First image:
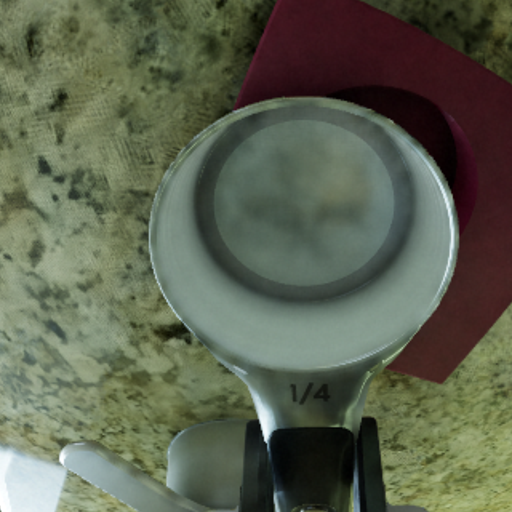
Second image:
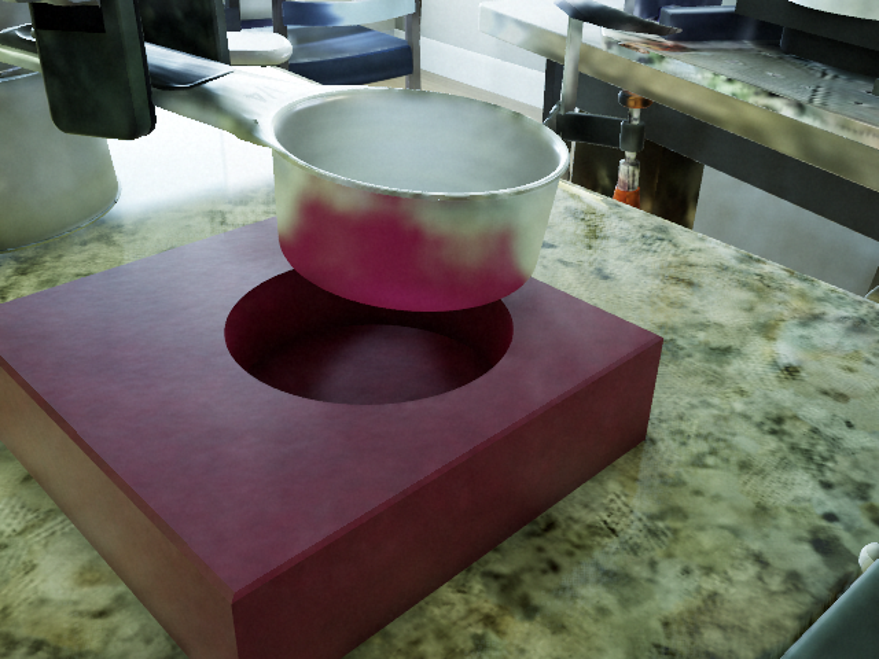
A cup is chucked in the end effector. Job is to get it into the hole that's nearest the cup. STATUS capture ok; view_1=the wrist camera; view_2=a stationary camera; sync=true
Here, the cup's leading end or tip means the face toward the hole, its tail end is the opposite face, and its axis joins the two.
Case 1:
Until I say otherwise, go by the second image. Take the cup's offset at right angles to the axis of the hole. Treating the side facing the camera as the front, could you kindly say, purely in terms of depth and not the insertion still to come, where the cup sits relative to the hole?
Behind it

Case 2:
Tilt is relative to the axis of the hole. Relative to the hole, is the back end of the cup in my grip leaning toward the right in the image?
Yes

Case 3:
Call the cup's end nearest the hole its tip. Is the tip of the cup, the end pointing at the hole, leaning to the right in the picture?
No

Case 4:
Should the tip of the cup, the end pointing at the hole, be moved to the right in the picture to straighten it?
Yes

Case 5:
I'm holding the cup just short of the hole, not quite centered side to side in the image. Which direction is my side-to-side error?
Rightward.

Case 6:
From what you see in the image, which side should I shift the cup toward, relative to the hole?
The left
